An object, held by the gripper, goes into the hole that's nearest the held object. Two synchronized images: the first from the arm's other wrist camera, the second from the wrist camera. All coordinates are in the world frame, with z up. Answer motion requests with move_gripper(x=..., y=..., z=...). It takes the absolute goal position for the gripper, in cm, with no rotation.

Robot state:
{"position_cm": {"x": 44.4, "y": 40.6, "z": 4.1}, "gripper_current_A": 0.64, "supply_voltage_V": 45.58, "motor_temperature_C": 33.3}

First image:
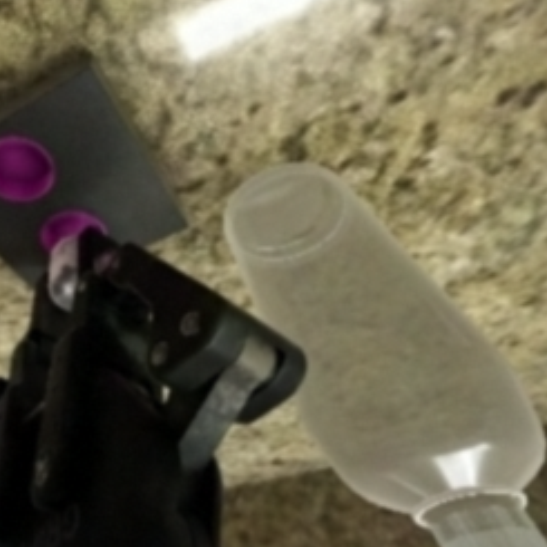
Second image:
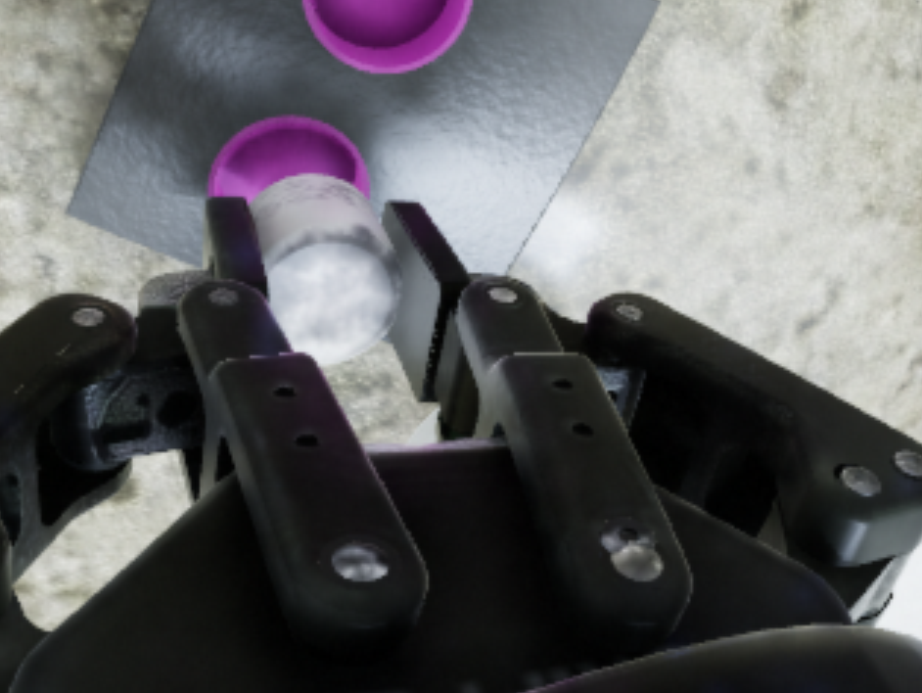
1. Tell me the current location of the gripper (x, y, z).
{"x": 44.4, "y": 40.6, "z": 4.1}
